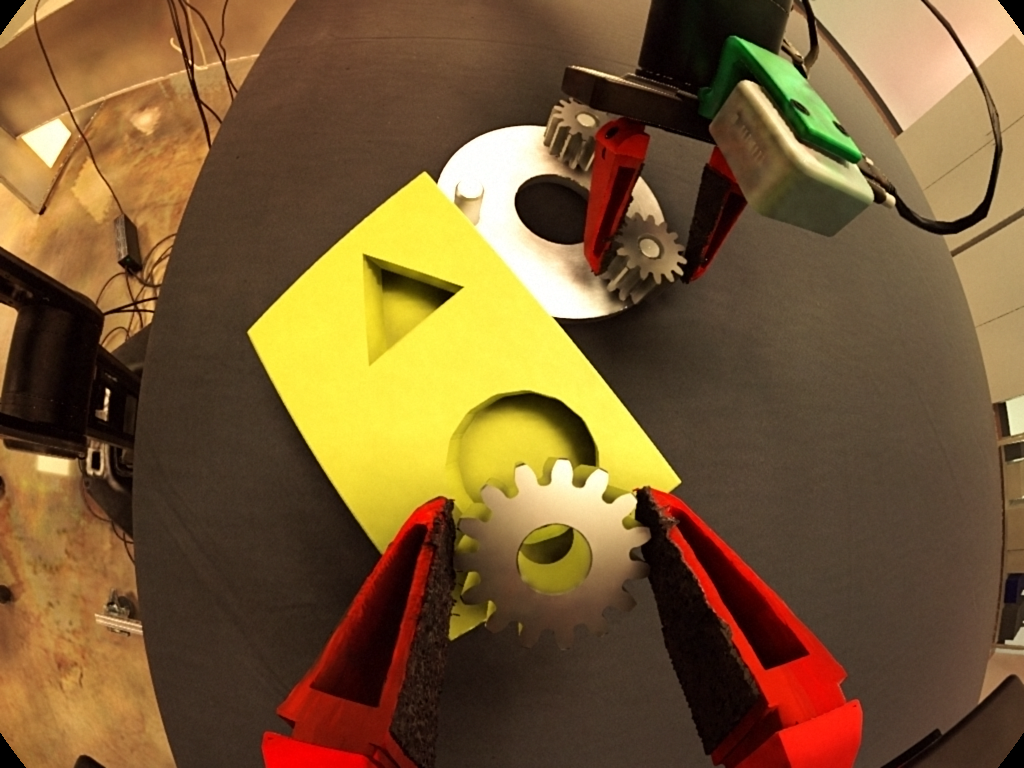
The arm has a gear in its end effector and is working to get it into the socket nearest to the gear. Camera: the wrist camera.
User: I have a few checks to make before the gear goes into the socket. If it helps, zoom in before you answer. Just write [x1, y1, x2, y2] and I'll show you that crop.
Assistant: [400, 280, 860, 740]
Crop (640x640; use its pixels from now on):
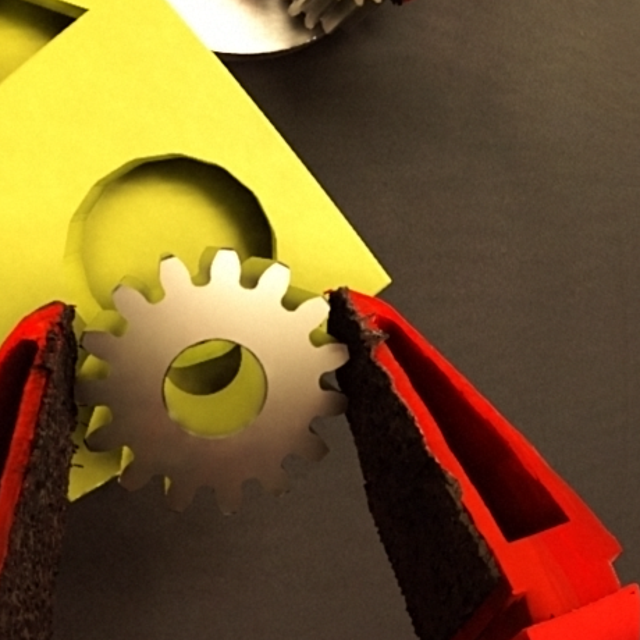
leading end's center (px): (201, 357)
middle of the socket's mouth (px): (168, 262)
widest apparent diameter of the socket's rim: 215 px
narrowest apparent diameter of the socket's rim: 212 px
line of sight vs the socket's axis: 9.1°

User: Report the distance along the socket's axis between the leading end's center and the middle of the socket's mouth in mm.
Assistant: Hard to tell when looking along the axis: about 0 to 10 mm. A side view would help.
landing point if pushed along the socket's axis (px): (203, 347)

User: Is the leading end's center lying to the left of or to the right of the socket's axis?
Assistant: right

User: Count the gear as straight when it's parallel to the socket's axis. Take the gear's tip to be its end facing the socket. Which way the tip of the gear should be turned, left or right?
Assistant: It should be turned to the right.

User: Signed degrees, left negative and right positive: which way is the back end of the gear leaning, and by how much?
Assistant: +7.4°

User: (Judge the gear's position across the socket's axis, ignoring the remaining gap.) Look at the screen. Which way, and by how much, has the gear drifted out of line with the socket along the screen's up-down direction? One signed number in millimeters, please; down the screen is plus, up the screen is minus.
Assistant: +17.3 mm

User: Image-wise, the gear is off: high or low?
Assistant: Low

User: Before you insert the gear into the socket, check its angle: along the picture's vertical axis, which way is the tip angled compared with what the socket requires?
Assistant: Down

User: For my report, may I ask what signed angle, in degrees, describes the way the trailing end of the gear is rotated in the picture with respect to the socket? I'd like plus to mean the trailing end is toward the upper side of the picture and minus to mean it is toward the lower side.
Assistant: +4.7°
